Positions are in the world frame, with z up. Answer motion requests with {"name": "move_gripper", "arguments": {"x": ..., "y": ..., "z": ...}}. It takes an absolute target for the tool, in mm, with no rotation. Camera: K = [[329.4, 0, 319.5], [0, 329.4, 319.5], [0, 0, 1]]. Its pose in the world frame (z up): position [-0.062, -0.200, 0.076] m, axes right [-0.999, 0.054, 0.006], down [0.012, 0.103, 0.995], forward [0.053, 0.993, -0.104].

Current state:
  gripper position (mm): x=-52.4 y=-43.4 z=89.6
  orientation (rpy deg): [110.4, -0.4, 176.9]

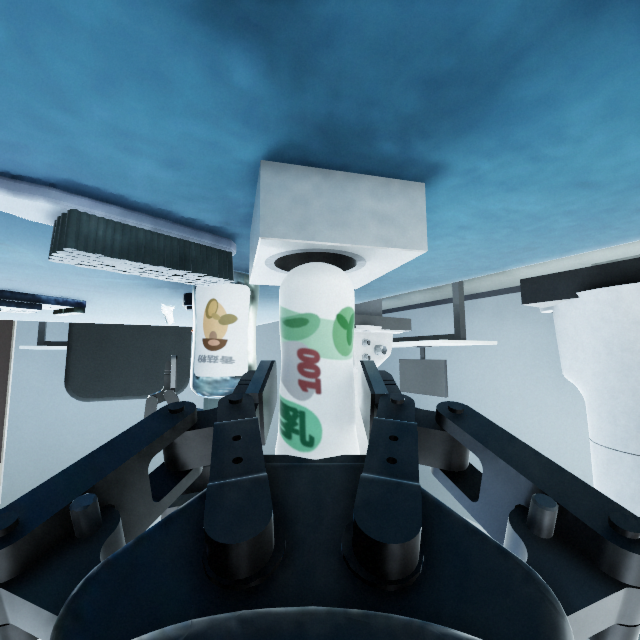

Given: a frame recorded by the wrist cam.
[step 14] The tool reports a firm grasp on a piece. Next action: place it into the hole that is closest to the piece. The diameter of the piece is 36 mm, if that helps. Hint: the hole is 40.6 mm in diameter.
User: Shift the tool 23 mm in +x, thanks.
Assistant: {"name": "move_gripper", "arguments": {"x": -29.4, "y": -43.4, "z": 89.6}}
